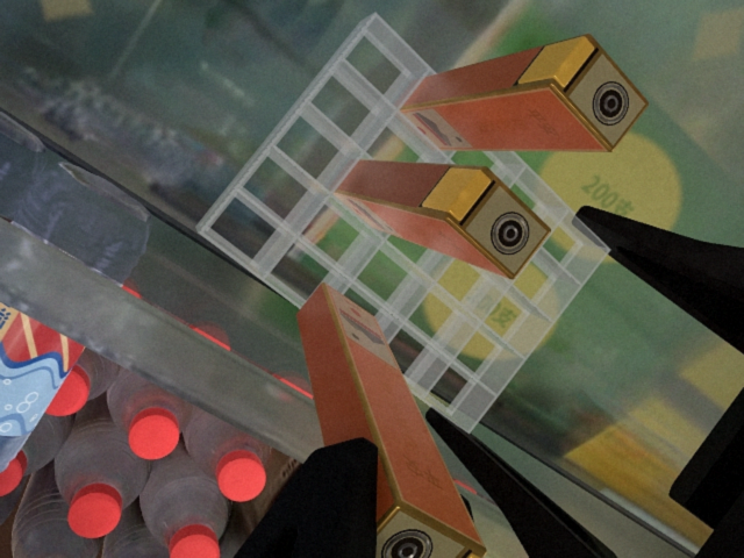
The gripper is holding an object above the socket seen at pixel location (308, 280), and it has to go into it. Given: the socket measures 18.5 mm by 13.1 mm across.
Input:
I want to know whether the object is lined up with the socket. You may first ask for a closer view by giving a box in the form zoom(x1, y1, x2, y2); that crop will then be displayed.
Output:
zoom(140, 140, 490, 490)
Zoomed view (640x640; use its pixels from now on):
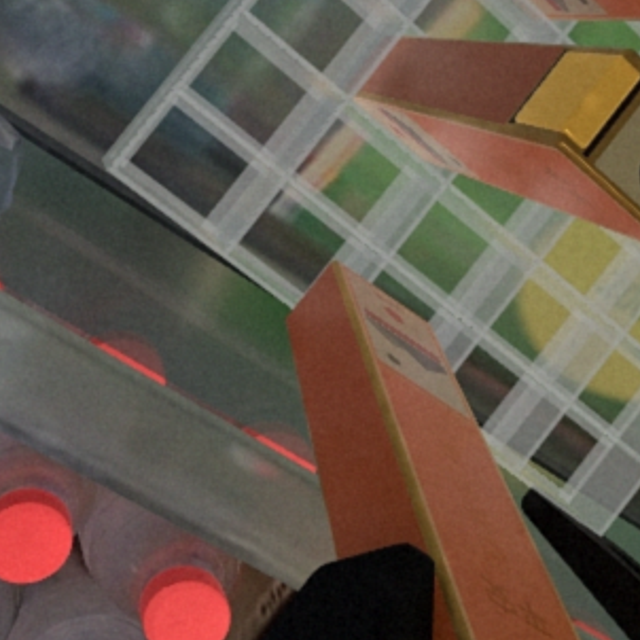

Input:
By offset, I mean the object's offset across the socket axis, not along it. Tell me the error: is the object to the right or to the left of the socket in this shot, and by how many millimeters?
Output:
To the right, 4.3 millimeters

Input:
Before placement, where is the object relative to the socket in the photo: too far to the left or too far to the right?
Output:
It's too far to the right.

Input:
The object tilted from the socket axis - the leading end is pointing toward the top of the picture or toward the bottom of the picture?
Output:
Up

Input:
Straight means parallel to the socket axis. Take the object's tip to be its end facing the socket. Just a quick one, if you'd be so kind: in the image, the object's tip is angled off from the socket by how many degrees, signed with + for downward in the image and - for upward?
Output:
-9.7°

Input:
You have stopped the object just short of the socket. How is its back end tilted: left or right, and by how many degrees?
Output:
Left, 6.1°

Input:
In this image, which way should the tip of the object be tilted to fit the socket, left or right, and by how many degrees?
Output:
Left, 6.1 degrees

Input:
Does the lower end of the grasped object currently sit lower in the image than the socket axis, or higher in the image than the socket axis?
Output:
Lower

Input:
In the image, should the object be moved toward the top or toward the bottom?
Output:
Top

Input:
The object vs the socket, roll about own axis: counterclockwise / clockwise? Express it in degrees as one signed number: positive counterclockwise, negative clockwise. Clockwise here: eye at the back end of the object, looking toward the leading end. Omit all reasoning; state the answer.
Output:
3.2

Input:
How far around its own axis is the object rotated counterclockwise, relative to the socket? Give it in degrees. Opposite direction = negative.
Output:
3.2

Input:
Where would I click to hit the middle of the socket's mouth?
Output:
(308, 256)

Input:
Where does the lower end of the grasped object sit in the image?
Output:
(358, 322)

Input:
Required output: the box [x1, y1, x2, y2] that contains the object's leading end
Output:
[282, 256, 432, 384]

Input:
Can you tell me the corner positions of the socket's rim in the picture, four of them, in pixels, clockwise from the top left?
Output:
(287, 181), (384, 258), (328, 329), (229, 254)

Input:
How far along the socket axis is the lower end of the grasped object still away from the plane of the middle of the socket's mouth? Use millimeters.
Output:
11.3 mm

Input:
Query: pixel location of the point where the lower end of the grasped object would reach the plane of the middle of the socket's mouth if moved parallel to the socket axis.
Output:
(338, 303)
